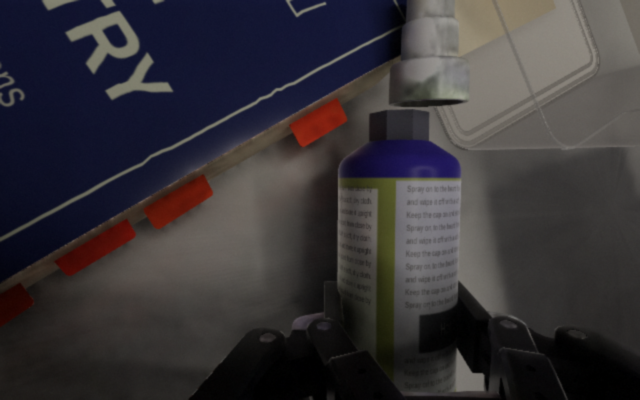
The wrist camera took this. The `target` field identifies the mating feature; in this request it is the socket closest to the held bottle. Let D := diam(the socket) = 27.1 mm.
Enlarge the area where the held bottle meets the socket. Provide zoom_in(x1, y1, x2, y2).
zoom_in(270, 30, 520, 280)
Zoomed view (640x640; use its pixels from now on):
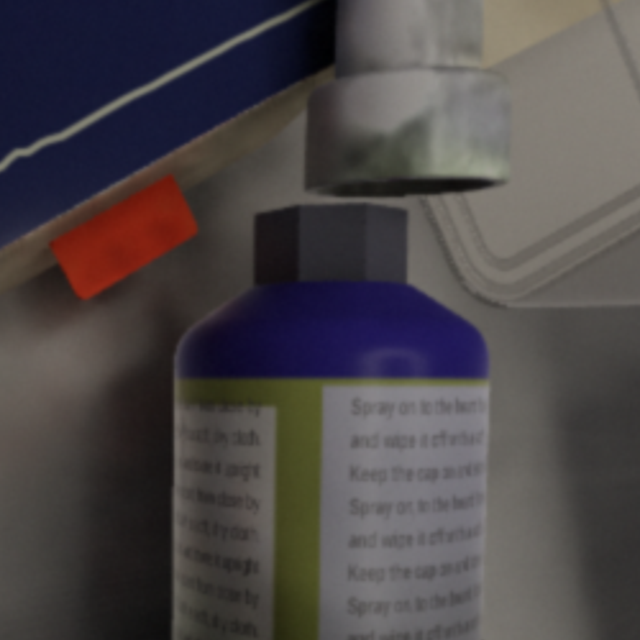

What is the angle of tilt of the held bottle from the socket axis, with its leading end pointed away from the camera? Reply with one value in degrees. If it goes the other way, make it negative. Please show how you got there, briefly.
If it were straight, the held bottle would be seen about 86° from end-on
It's seen about 80° from end-on
Its tail end leans 86 - 80 = 6° towards the camera, so its leading end points away from the camera
=> +6

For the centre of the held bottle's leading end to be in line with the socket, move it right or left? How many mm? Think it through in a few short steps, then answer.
Leading end at x=328, y=217, socket at x=403, y=187
Gap along the axis ≈ 4.0 mm
Pushed straight in, it lands at x=329, y=192
Its miss has a component of 74.3 px left
Scale that way ≈ 6.43 px/mm
Offset = 74.3 / 6.43 = 11.6 mm
=> right, 11.6 mm
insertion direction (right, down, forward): [-0.02, -0.99, -0.17]
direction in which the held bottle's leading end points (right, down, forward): [0.00, -1.00, -0.06]
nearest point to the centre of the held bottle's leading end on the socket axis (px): x=402, y=213
